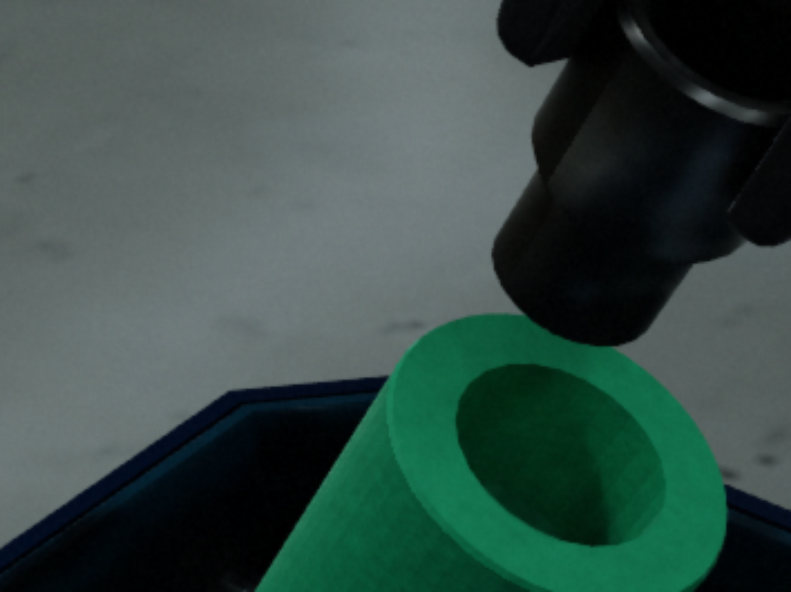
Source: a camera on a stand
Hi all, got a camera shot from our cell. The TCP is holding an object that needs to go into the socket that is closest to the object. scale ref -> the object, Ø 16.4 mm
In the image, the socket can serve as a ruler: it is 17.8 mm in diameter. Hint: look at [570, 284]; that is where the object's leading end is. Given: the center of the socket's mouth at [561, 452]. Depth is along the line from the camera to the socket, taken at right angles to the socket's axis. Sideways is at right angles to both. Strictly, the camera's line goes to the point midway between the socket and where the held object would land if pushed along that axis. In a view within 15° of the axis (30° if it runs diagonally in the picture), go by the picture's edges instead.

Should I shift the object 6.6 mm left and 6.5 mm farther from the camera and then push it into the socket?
Not yet. That move goes the wrong way. Move the object 6.6 mm right and 6.5 mm farther from the camera. Then slide it straight in.
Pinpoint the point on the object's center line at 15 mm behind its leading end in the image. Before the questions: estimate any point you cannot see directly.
[665, 138]
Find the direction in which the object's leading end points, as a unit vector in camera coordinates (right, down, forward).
[-0.28, 0.63, 0.72]
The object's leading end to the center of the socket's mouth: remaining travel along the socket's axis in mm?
19.6 mm
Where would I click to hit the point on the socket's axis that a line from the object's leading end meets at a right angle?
[680, 290]
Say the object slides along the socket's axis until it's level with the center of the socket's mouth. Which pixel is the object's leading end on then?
[457, 449]
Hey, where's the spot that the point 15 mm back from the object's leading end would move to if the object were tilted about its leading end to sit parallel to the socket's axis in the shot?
[669, 138]
